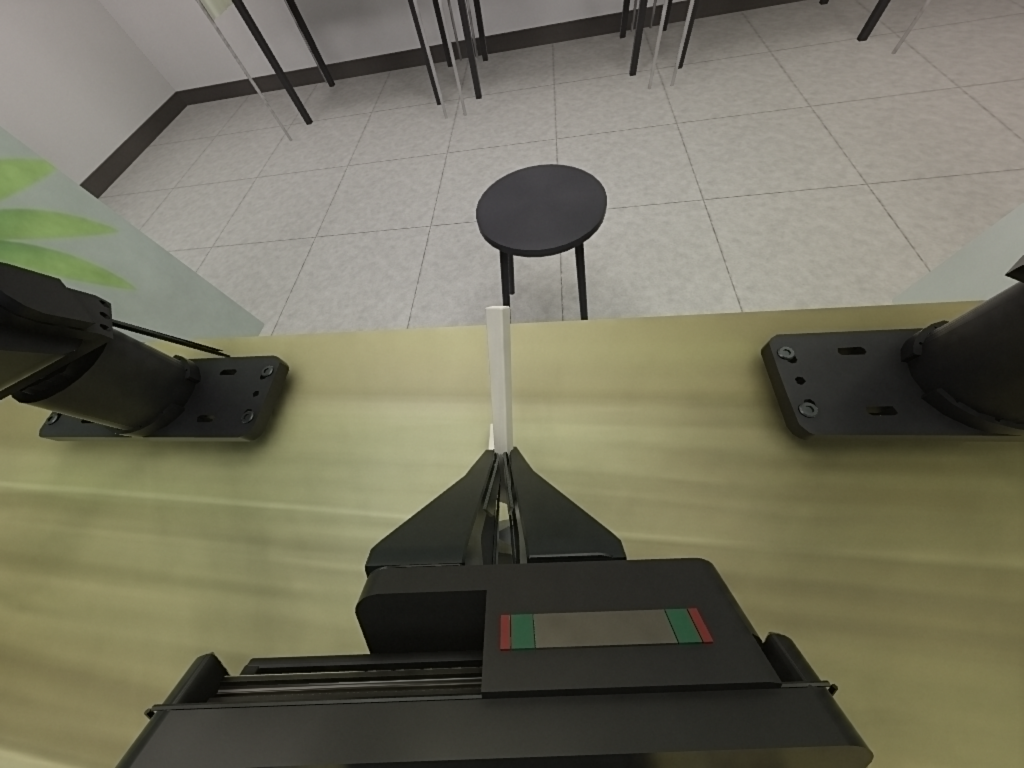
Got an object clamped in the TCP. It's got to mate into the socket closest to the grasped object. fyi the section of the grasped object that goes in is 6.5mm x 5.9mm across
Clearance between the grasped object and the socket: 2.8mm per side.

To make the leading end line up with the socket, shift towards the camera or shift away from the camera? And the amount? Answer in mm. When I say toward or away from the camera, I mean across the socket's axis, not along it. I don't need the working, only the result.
10.8 mm towards
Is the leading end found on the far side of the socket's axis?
yes
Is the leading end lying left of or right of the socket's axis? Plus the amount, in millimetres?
1.9 mm left
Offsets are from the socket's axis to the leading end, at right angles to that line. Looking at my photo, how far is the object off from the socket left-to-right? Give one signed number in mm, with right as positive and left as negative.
-1.9 mm
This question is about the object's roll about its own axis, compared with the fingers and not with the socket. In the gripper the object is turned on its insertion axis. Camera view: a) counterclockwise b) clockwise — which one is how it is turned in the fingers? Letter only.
b
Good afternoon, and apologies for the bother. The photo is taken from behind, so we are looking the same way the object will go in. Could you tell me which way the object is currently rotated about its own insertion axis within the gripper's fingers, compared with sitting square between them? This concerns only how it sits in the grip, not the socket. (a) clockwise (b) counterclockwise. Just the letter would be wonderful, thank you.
a
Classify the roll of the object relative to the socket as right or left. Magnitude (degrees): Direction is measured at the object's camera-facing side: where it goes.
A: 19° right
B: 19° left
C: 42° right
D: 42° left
A
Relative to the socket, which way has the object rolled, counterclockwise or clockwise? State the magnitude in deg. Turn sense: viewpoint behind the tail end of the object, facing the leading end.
19° counterclockwise
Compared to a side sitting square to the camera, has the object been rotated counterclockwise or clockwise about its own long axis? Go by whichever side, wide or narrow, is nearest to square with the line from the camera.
clockwise
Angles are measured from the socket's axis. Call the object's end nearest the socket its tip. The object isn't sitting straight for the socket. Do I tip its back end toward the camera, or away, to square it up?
Away
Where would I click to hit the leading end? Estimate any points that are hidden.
(506, 499)
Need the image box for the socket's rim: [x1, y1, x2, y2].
[492, 524, 531, 546]
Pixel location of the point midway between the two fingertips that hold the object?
(504, 463)
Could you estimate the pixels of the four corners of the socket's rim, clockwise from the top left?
(492, 534), (512, 524), (531, 534), (511, 546)
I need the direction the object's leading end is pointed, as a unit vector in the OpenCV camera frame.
[0.03, 0.94, 0.33]
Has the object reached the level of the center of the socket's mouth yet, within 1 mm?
no
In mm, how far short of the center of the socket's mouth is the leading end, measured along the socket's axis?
10.5 mm
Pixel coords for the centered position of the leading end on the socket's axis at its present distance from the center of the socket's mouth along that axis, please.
(510, 511)
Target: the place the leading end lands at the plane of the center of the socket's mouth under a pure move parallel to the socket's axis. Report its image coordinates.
(507, 521)
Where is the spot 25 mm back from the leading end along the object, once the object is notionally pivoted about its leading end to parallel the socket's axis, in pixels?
(503, 446)
